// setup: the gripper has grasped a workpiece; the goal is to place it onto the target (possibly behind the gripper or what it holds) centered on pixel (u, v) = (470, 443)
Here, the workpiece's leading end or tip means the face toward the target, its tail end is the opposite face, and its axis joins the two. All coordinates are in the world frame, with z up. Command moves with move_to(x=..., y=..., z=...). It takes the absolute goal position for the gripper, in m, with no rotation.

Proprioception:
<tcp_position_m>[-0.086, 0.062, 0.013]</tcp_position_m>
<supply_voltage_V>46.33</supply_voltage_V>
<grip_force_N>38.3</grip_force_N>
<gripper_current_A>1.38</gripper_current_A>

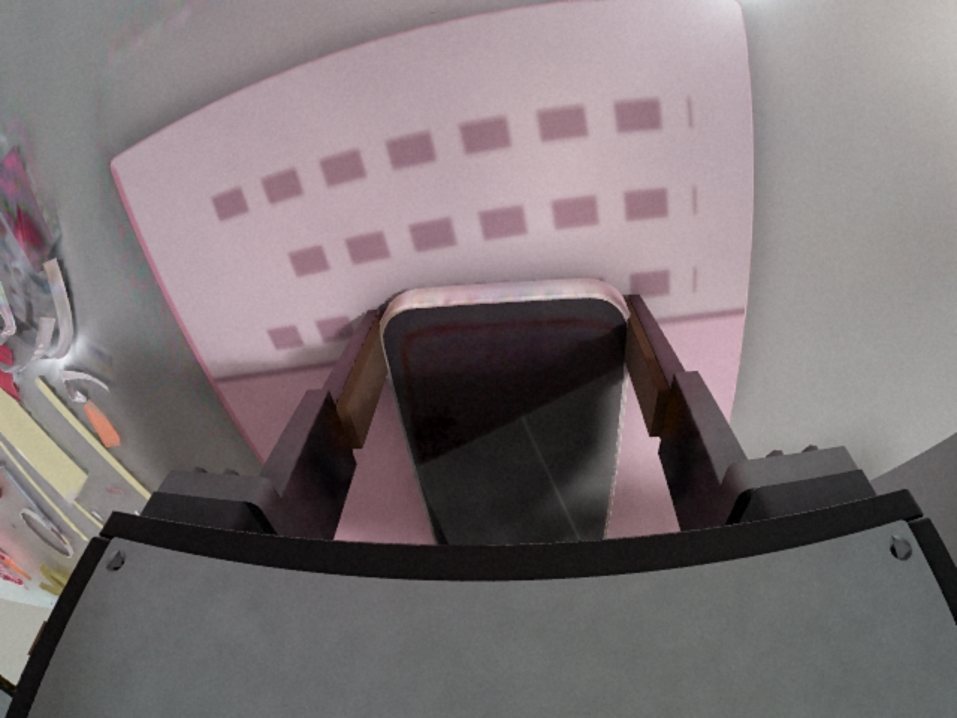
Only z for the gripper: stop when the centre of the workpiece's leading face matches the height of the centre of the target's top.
move_to(x=-0.086, y=0.062, z=0.009)
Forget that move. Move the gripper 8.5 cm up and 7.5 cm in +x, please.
move_to(x=-0.011, y=0.062, z=0.098)
